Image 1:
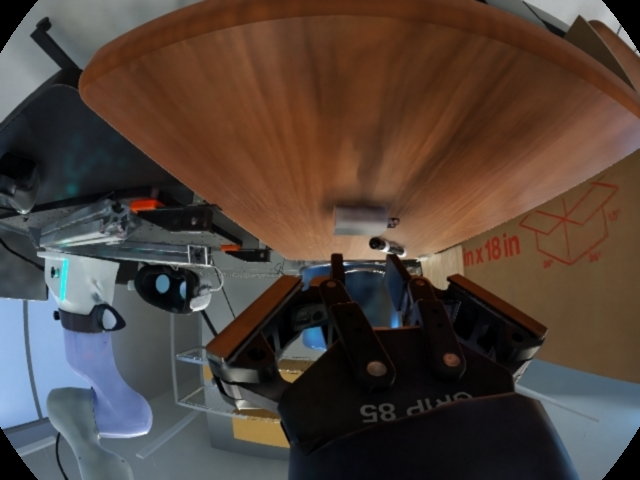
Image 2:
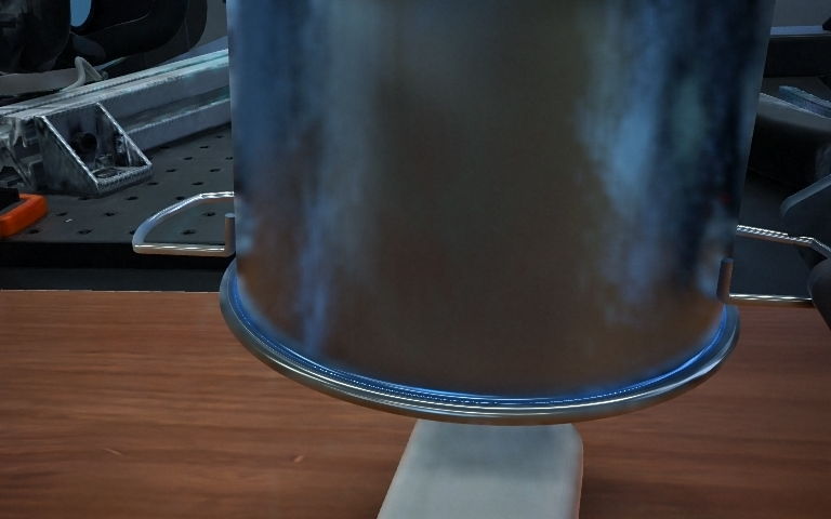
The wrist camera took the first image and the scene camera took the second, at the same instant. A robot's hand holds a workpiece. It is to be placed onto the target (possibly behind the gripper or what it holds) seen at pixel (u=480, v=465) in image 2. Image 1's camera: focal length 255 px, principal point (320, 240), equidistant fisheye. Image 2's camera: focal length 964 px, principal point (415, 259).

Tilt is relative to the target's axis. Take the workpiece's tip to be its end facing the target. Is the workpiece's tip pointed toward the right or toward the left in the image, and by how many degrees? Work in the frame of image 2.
Toward the left, 5°
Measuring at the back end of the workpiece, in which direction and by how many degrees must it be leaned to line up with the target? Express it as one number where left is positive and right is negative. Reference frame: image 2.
+5°
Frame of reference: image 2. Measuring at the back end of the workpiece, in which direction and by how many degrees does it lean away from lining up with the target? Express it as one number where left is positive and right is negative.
-5°
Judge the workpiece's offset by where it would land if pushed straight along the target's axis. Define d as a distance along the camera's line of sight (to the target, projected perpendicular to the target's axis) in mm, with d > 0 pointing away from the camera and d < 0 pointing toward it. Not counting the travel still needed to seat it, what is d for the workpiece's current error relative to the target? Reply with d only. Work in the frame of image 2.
6.8
